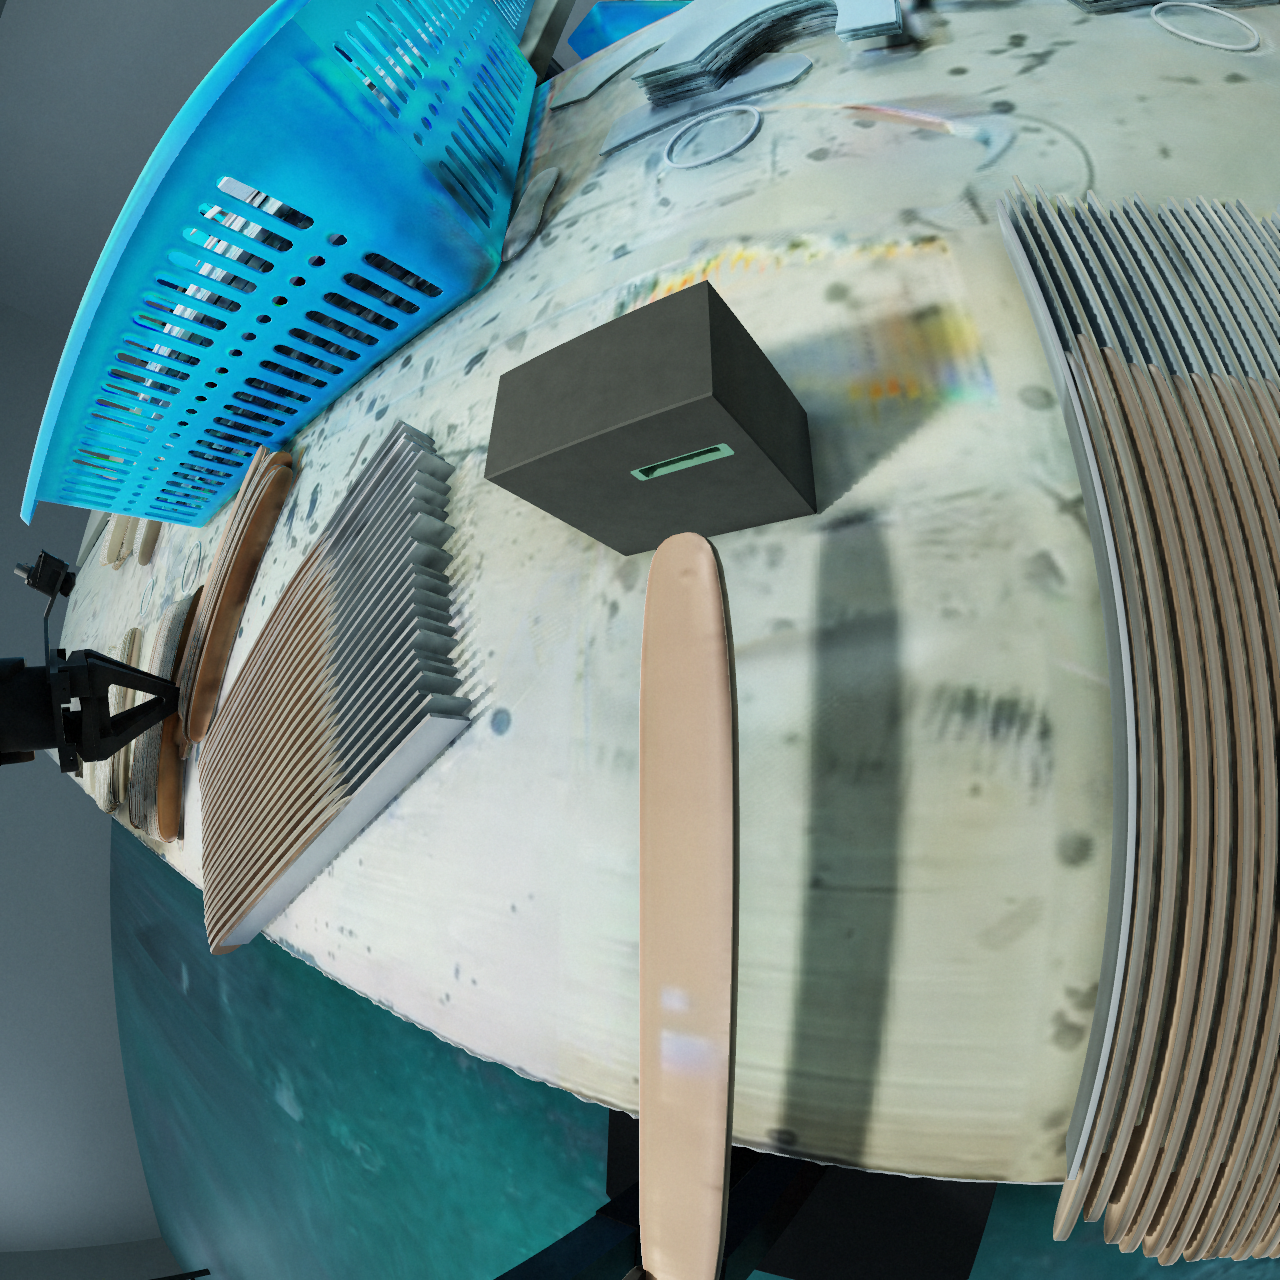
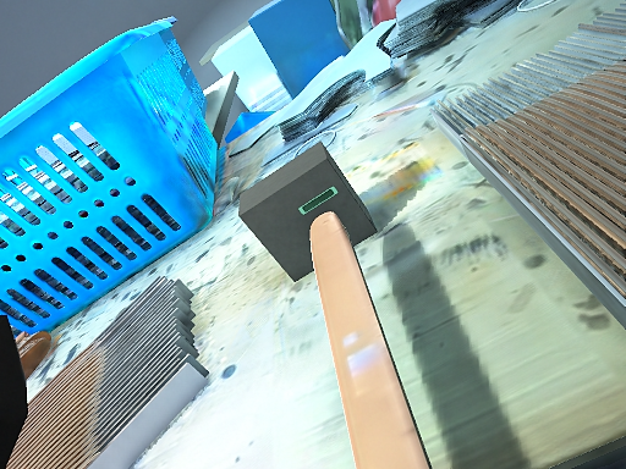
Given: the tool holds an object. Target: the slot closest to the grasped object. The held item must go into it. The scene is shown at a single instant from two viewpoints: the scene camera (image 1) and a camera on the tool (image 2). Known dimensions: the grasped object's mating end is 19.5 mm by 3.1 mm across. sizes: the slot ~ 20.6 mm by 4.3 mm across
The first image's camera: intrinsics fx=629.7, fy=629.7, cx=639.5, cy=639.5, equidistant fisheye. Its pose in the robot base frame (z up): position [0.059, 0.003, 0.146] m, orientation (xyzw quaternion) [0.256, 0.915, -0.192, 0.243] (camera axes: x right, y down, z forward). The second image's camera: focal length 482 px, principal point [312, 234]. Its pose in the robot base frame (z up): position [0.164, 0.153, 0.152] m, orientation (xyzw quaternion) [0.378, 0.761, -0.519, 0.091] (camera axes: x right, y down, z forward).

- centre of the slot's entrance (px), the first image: [680, 462]
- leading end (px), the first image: [683, 535]
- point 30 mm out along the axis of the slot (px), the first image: [680, 588]
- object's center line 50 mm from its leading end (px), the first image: [688, 772]
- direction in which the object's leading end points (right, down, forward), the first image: [-0.01, -0.98, 0.21]
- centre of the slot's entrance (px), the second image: [318, 200]
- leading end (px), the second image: [322, 217]
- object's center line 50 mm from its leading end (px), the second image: [337, 268]
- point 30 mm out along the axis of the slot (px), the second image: [323, 224]
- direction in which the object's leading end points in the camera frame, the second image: [-0.12, -0.51, 0.85]
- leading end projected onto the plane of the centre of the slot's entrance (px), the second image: [319, 204]
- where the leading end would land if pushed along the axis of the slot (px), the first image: [683, 467]

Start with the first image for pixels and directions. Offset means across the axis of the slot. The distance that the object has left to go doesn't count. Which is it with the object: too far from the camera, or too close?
Too far from the camera, 2.3 mm.

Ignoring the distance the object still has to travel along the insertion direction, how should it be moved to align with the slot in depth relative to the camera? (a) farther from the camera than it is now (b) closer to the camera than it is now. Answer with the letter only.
b

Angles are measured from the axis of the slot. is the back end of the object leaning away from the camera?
yes

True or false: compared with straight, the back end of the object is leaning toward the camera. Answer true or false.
false

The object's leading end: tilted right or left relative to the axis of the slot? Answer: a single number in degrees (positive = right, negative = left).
-2

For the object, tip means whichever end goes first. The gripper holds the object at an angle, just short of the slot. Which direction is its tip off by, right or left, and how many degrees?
Left, 2 degrees

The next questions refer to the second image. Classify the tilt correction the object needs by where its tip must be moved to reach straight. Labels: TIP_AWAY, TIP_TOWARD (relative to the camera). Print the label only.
TIP_AWAY

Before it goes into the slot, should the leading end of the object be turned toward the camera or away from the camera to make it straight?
away
